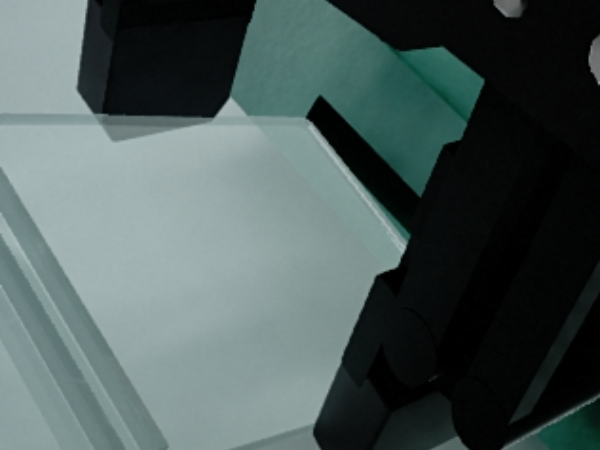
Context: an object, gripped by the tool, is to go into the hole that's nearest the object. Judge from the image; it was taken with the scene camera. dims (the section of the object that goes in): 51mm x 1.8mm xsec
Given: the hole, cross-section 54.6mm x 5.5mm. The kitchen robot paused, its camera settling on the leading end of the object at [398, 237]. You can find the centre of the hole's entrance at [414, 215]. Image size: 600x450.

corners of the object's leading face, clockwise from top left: [309, 116], [506, 366], [499, 374], [303, 125]
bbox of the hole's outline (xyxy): [303, 93, 543, 354]
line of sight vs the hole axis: 40°
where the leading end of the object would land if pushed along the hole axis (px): [418, 236]

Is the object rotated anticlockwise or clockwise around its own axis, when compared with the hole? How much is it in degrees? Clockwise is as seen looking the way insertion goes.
clockwise, 5°

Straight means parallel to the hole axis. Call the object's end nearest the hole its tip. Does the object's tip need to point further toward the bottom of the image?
Yes

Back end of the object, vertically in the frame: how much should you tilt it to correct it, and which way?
3°, up

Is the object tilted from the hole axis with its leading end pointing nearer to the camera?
yes

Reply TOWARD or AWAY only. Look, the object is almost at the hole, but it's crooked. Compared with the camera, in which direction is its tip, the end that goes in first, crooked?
TOWARD

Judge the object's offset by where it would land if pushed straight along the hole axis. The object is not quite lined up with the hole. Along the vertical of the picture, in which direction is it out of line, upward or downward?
Downward

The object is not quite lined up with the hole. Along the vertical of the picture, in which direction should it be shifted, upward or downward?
Upward

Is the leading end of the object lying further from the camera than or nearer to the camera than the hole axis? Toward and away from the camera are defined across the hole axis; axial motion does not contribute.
nearer
